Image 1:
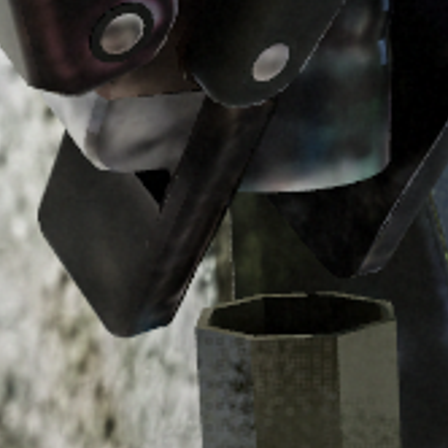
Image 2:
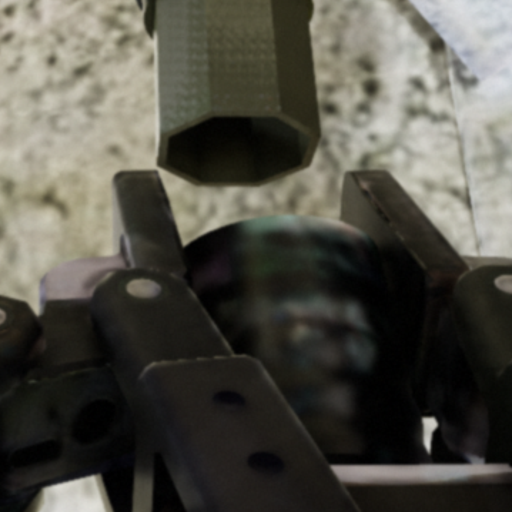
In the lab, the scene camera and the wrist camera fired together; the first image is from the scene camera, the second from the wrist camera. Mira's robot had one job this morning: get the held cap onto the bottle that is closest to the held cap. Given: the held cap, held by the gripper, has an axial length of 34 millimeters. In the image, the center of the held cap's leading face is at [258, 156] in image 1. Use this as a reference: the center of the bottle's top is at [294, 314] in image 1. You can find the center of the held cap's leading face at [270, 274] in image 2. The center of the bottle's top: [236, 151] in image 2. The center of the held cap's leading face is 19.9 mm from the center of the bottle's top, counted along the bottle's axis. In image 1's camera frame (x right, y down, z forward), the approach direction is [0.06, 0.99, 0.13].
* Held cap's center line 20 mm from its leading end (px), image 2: [293, 402]
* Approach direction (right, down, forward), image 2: [0.05, -0.88, 0.48]
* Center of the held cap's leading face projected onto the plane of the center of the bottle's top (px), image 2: [261, 154]
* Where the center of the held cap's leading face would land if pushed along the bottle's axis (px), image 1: [266, 319]
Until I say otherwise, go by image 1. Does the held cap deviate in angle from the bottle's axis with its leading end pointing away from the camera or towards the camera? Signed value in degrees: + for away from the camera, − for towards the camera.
+9
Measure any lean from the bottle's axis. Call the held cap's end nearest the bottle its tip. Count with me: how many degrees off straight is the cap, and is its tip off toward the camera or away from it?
9 degrees, away from the camera.
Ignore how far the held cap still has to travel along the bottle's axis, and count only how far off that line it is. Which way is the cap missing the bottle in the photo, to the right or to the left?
It's missing it to the left.
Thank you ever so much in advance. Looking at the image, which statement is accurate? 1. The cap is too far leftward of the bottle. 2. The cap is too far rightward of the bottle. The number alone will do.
1
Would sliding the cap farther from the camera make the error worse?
No
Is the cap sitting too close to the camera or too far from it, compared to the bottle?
Too close
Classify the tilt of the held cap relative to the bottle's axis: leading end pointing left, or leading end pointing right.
Left
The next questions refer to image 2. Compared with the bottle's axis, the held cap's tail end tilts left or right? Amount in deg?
Right, 5°
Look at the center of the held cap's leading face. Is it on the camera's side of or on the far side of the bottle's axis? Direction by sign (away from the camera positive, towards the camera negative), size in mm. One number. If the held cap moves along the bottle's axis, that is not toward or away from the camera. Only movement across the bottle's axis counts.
+1.5
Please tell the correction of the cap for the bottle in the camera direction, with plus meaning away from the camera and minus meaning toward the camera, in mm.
-1.5 mm
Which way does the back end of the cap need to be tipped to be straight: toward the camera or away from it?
The back end needs to be tipped away from the camera.
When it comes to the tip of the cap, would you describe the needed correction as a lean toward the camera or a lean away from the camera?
Toward
